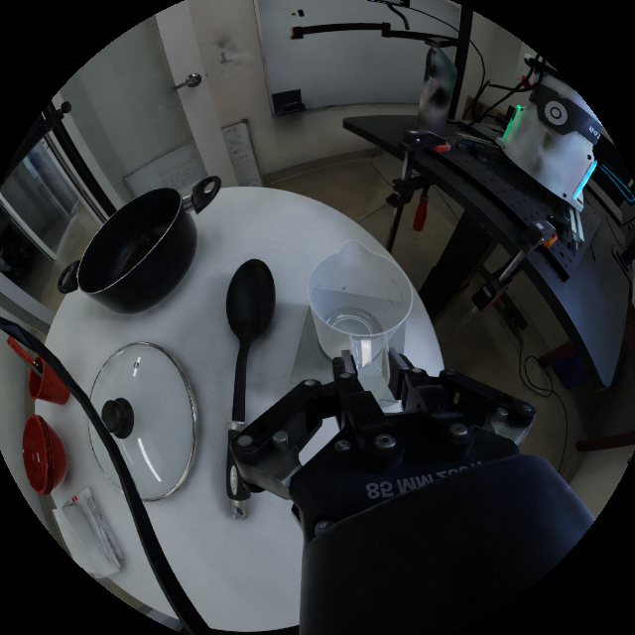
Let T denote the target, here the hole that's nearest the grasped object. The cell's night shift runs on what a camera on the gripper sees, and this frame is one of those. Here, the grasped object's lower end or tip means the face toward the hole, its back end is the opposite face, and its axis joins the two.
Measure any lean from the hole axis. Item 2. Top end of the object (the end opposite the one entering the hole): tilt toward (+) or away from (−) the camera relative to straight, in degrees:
-5°
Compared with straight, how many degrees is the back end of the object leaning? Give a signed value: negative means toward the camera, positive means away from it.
+5°
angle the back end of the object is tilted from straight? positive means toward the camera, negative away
-5°
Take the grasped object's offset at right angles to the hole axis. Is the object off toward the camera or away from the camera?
toward the camera
